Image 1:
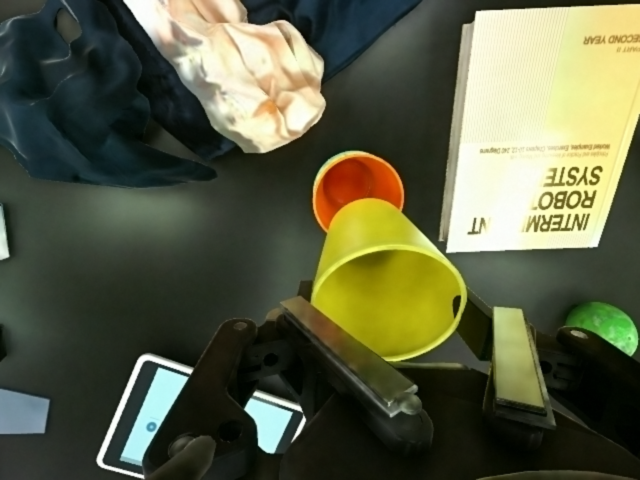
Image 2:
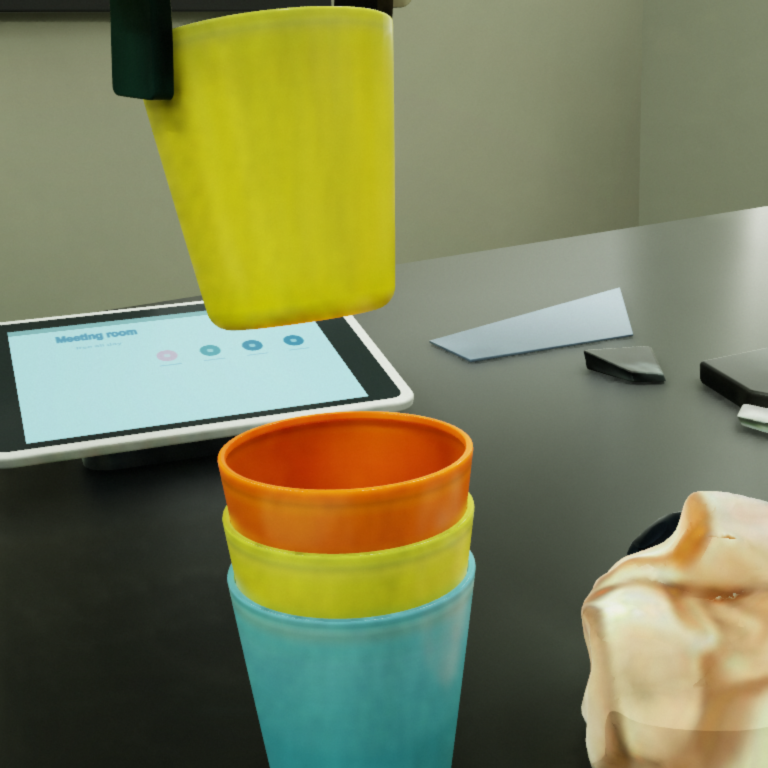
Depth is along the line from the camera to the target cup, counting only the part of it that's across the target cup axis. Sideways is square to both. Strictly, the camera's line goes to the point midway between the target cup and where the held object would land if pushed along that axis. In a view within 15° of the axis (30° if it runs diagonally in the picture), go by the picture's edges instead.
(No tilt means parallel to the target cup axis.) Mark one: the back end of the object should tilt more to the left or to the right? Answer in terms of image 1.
right
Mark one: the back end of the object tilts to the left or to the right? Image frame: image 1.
left
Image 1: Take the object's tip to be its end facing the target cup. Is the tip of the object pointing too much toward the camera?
Yes
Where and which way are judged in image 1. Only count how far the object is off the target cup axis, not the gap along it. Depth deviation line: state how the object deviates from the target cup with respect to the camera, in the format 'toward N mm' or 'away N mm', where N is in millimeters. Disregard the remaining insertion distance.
away 12.9 mm
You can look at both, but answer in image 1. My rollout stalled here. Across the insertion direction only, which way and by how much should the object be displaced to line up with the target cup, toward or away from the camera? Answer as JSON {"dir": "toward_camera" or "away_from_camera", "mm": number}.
{"dir": "toward_camera", "mm": 12.9}
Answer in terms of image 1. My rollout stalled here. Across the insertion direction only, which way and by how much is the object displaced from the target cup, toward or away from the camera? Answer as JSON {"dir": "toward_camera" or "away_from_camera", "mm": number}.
{"dir": "away_from_camera", "mm": 12.9}
